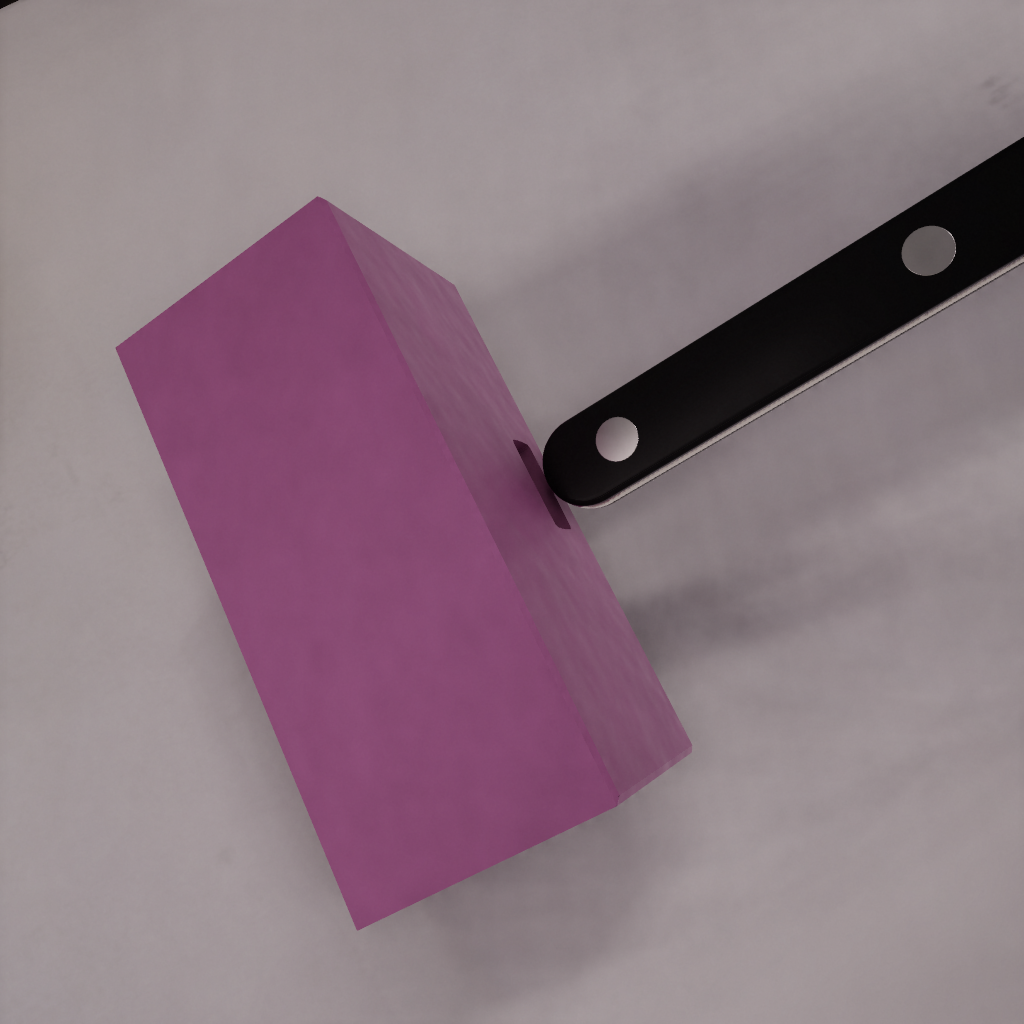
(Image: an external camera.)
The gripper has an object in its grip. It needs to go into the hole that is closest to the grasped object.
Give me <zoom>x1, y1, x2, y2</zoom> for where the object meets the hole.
<zoom>510, 210, 960, 660</zoom>
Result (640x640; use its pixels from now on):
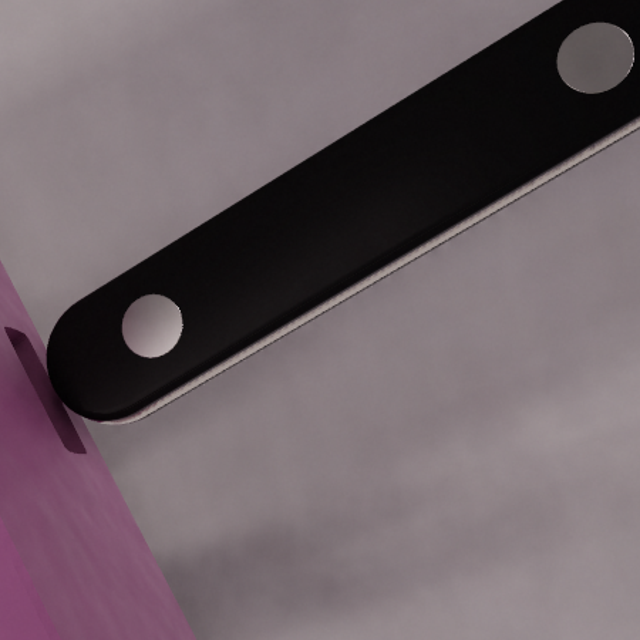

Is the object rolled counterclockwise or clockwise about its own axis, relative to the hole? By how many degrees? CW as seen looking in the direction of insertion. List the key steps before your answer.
Across its leading end, its midline runs from [42, 356] to [76, 426]
Matched to the hole, that would run from [42, 356] to [77, 426]
So it's rolled about 2° clockwise
=> clockwise, 2 degrees

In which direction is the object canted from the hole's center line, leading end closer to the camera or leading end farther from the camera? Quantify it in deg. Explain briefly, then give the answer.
Leading end at [59, 391]
50 mm back along its center line: [508, 122]
If it were straight, that would be at [506, 124]
The difference has a component of 3.2 px closer to the camera
At about 1.08 px/mm, that's 3.2 / 1.08 = 3.0 mm
Its back end leans asin(3.0 / 50) = 3° that way, so its leading end points farther from the camera
=> farther, 3 degrees

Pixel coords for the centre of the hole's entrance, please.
[45, 390]

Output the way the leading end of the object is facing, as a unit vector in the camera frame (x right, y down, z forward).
[-0.81, 0.48, 0.34]

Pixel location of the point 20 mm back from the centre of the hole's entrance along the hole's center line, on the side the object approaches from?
[215, 289]

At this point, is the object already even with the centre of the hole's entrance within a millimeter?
yes

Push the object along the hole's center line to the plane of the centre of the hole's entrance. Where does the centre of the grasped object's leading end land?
[52, 395]
